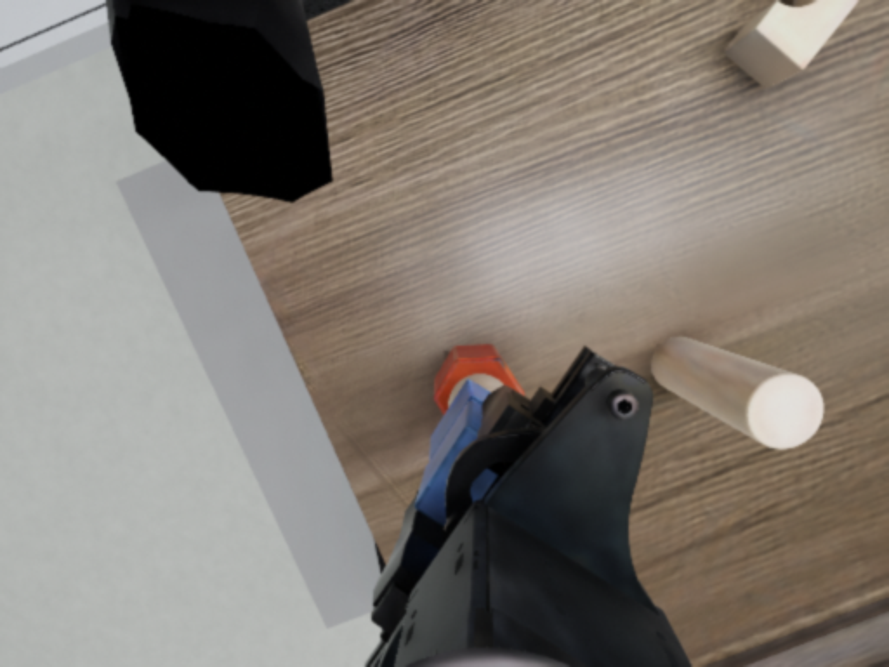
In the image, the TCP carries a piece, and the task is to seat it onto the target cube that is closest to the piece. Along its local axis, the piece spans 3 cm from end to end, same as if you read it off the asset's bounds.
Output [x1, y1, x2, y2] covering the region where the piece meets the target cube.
[370, 350, 580, 560]
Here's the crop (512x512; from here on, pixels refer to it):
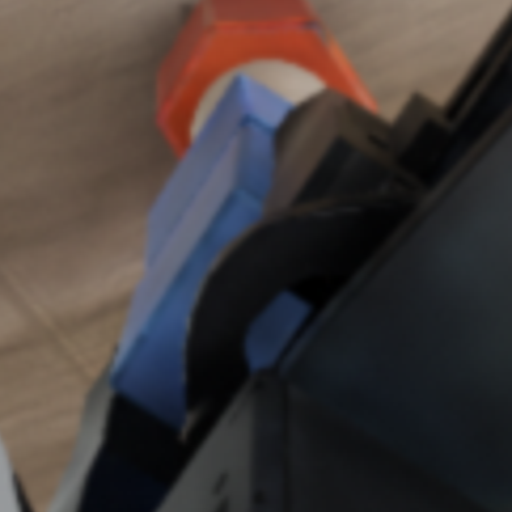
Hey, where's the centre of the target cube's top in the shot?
(275, 244)
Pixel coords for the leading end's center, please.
(276, 263)
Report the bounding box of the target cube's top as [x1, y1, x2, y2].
[139, 110, 411, 375]
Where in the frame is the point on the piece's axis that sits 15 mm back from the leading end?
(276, 305)
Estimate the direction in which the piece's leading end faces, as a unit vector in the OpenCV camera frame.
[0.07, -0.12, 0.99]
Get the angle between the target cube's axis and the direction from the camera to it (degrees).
20
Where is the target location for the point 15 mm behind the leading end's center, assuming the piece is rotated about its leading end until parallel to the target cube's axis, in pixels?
(285, 306)
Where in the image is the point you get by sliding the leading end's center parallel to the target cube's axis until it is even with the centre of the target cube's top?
(269, 234)
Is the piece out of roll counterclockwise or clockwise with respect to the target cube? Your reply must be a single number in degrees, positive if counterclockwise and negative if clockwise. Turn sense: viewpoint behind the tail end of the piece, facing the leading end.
0
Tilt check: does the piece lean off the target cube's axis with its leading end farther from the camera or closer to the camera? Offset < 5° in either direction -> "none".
none
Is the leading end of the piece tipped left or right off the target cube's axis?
Right
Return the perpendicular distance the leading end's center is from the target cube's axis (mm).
1.8
